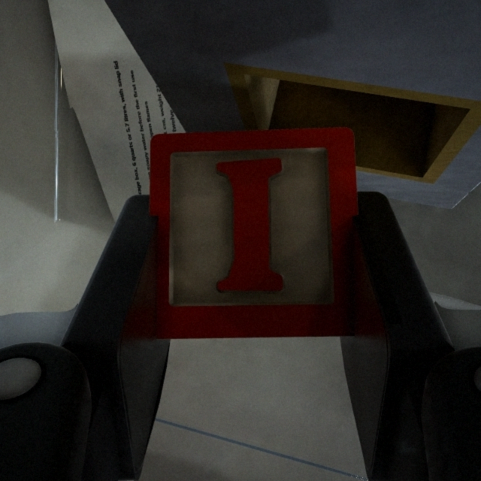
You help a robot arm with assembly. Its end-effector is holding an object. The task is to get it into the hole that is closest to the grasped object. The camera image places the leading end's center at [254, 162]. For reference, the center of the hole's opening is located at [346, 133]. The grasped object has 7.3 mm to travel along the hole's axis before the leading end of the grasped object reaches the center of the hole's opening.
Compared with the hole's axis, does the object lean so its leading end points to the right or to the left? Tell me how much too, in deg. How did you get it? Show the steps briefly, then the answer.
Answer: Leading end at [254, 162]
20 mm back along its center line: [256, 278]
If it were straight, that would be at [228, 275]
The difference has a component of 28.6 px to the right
At about 6.02 px/mm, that's 28.6 / 6.02 = 4.8 mm
Its rear end leans asin(4.8 / 20) = 14° that way, so its leading end points to the left
=> 14° left
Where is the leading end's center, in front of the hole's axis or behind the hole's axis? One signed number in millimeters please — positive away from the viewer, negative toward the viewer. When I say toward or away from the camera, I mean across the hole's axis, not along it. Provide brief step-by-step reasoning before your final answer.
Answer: Leading end at [254, 162], hole at [346, 133]
Gap along the axis ≈ 7.3 mm
Pushed straight in, it lands at [263, 122]
Its miss has a component of 5.2 px away from the viewer
Scale that way ≈ 2.15 px/mm
Offset = 5.2 / 2.15 = 2.4 mm
=> +2.4
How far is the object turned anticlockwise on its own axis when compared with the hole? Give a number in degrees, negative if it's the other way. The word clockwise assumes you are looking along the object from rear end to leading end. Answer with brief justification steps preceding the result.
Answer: Across its leading end, its midline runs from [169, 164] to [340, 159]
Matched to the hole, that would run from [170, 166] to [341, 157]
So it's rolled about 4° clockwise
=> -4
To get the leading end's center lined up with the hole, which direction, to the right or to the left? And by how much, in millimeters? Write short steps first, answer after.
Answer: Leading end at [254, 162], hole at [346, 133]
Gap along the axis ≈ 7.3 mm
Pushed straight in, it lands at [263, 122]
Its miss has a component of 83.4 px to the left
Scale that way ≈ 5.89 px/mm
Offset = 83.4 / 5.89 = 14.2 mm
=> 14.2 mm right
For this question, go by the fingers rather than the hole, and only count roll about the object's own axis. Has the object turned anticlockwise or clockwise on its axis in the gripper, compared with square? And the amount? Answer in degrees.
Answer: 1° anticlockwise
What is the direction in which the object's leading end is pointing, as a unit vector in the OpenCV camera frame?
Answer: [-0.02, -0.99, 0.16]
